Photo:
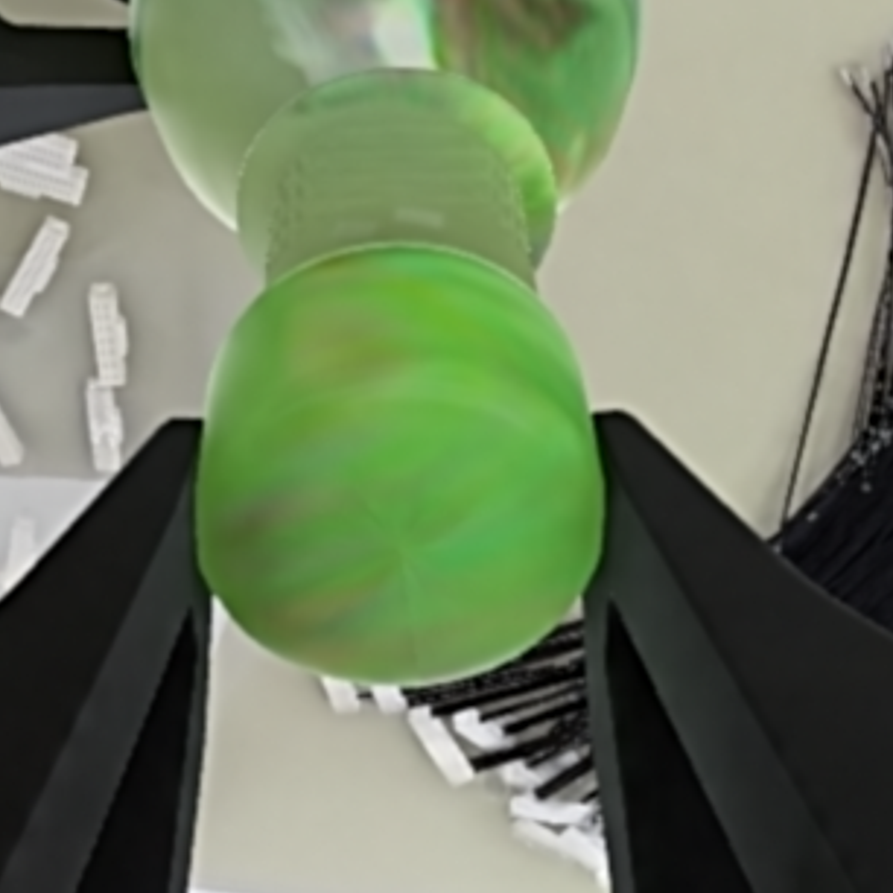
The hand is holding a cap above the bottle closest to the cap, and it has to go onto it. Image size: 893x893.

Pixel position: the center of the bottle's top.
(401, 321)
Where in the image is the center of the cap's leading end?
(395, 402)
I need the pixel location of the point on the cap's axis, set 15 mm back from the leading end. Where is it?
(398, 511)
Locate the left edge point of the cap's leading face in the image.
(209, 405)
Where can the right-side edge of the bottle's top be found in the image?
(541, 316)
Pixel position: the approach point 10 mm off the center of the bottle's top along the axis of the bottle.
(402, 394)
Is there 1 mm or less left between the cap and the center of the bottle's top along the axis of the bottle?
No
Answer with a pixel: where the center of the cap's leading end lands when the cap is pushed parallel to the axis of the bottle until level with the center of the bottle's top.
(393, 320)
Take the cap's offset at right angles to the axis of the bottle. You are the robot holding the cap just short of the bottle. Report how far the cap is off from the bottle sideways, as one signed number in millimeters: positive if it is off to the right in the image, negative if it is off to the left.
-1 mm
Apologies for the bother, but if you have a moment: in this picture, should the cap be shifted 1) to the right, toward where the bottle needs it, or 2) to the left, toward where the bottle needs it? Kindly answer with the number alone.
1
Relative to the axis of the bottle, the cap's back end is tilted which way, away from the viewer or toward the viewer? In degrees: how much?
Toward, 7°
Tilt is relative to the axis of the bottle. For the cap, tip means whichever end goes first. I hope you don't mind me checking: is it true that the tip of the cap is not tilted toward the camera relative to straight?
Yes
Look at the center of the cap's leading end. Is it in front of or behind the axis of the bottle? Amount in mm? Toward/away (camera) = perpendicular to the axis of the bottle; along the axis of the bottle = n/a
0 mm
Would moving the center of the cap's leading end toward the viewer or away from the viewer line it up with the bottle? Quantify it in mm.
0 mm
